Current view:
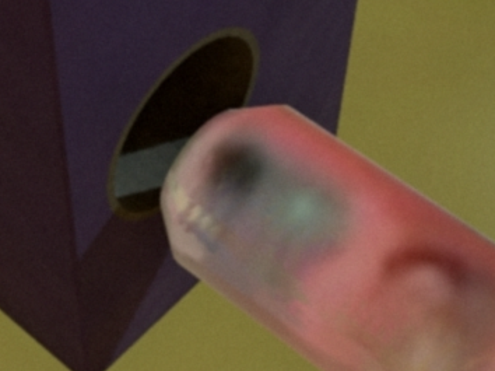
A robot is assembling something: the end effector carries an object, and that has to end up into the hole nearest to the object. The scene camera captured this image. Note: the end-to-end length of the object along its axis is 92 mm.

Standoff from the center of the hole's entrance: 3.2 mm
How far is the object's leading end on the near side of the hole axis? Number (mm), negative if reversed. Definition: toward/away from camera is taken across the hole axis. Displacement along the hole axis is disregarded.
-2.8
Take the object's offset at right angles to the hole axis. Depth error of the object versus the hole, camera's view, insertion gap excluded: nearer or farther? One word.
farther
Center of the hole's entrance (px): (185, 125)
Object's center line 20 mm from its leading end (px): (346, 267)
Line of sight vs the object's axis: 68.9°
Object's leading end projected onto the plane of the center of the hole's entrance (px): (180, 147)
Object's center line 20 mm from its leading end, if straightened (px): (349, 264)
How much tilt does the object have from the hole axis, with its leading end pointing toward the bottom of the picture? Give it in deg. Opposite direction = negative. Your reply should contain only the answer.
-1.2
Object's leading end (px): (202, 162)
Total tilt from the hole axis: 1.2°
